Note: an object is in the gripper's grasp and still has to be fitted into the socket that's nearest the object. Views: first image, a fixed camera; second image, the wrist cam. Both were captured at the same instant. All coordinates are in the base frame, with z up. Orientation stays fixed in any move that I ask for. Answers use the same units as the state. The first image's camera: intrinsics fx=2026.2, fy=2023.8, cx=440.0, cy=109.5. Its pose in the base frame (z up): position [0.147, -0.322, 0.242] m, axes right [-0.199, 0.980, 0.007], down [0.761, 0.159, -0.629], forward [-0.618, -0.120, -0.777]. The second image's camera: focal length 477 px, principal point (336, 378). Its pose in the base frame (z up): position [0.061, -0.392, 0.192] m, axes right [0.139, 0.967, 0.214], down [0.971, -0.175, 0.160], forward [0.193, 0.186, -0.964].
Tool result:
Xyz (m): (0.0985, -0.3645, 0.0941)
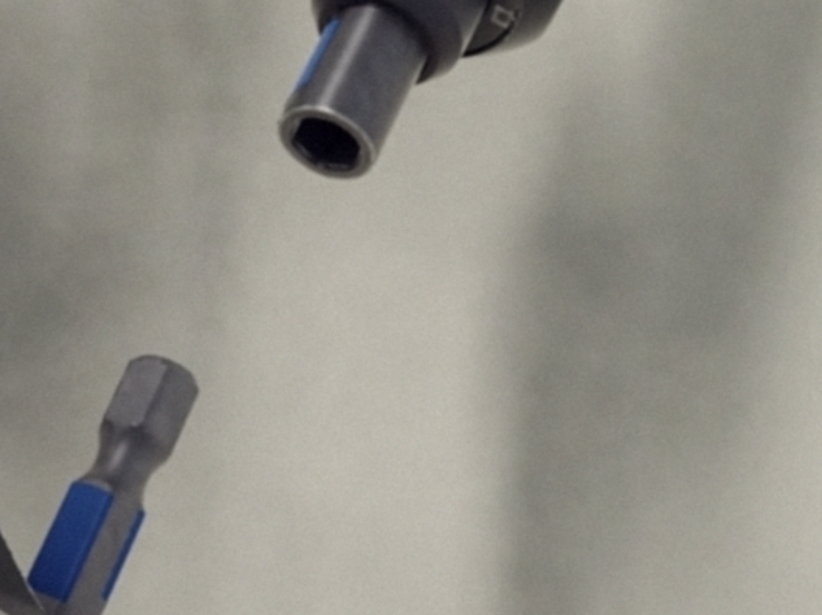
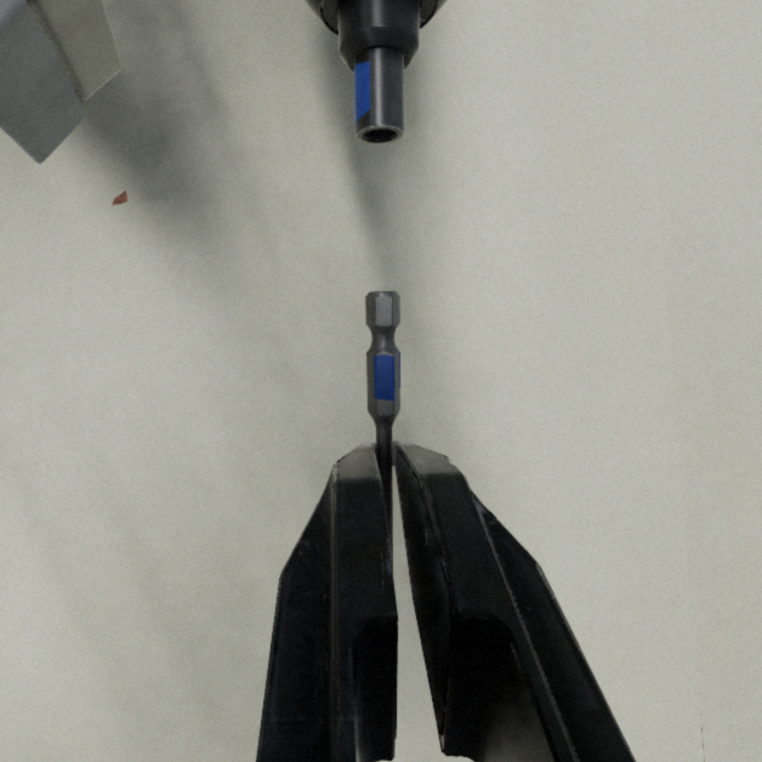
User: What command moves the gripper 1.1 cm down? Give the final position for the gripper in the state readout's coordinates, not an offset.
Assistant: (0.0985, -0.3645, 0.0831)
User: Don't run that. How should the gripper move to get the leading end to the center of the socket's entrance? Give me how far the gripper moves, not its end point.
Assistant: (-0.0317, 0.0058, -0.0073)
